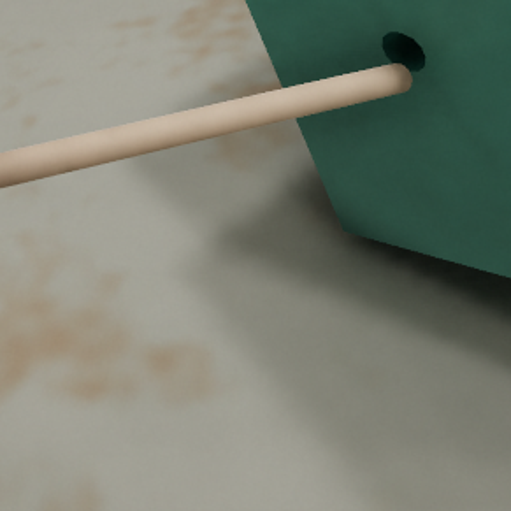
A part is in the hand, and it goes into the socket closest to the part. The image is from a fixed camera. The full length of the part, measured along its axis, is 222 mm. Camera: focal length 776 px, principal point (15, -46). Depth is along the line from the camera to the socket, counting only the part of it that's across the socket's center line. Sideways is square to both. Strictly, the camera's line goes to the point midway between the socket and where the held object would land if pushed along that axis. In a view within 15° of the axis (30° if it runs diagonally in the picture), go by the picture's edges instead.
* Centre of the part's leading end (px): (403, 76)
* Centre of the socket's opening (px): (403, 51)
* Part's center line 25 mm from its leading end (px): (252, 113)
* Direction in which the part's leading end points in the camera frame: [0.95, -0.16, 0.27]
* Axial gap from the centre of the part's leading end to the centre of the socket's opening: 2.9 mm
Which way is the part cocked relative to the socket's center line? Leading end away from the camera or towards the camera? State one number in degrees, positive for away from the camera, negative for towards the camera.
0
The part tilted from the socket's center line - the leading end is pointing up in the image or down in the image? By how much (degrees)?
17° down
